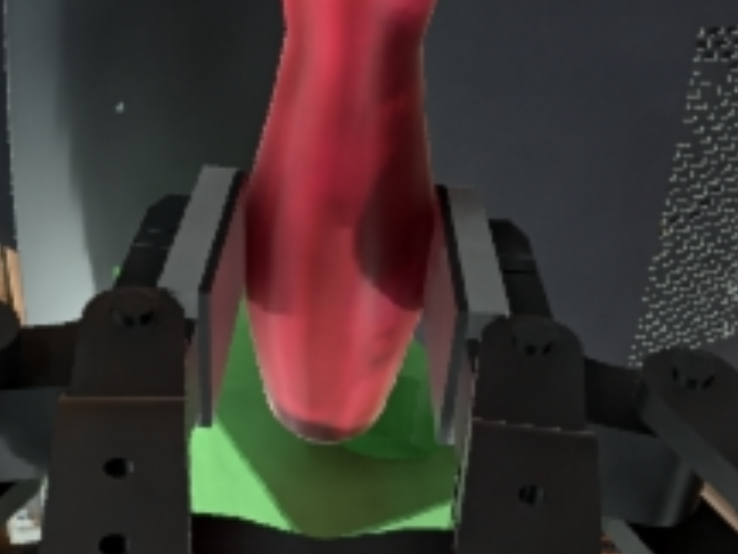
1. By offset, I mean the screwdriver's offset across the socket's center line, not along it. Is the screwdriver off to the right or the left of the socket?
It's off to the left.
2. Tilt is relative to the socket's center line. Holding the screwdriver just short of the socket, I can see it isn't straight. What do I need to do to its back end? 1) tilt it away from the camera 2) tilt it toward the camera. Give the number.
1
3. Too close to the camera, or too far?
Too close.
